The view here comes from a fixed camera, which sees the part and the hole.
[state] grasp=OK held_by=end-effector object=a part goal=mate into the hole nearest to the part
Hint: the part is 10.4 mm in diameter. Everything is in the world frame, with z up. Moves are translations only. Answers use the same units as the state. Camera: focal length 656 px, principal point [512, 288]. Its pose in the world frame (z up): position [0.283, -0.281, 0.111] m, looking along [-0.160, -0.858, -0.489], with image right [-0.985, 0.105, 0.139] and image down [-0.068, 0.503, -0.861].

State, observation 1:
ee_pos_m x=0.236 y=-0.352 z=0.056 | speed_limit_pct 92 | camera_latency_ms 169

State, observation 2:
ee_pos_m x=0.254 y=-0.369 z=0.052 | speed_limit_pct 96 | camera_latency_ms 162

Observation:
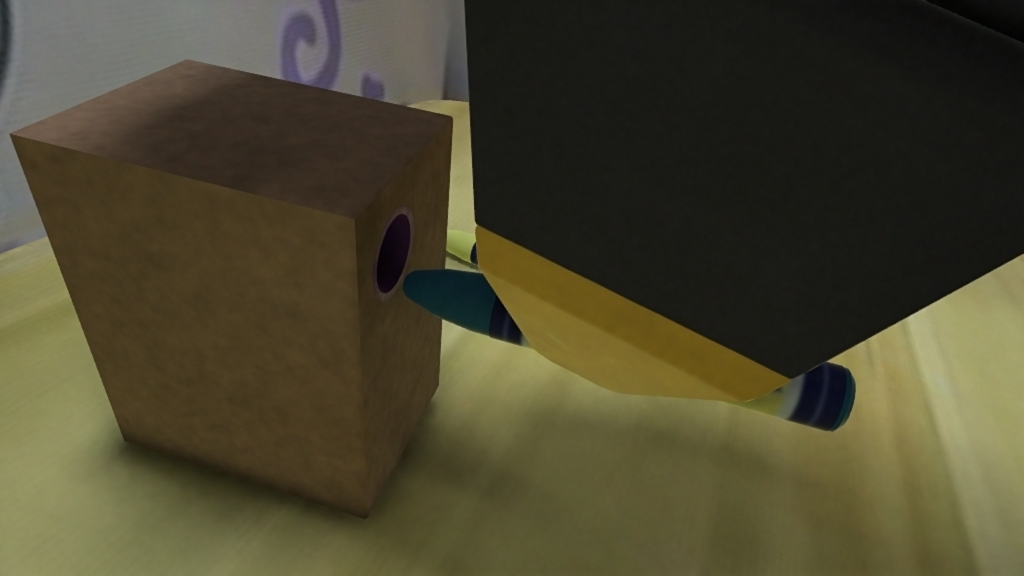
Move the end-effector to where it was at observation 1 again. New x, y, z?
x=0.236 y=-0.352 z=0.056

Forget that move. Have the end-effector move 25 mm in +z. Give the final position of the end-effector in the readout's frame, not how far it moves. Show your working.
Now at x=0.254 y=-0.369 z=0.052
Move by x=0.000 y=0.000 z=0.025
x: 0.254 + 0.000 = 0.254
y: -0.369 + 0.000 = -0.369
z: 0.052 + 0.025 = 0.077
=> x=0.254 y=-0.369 z=0.077
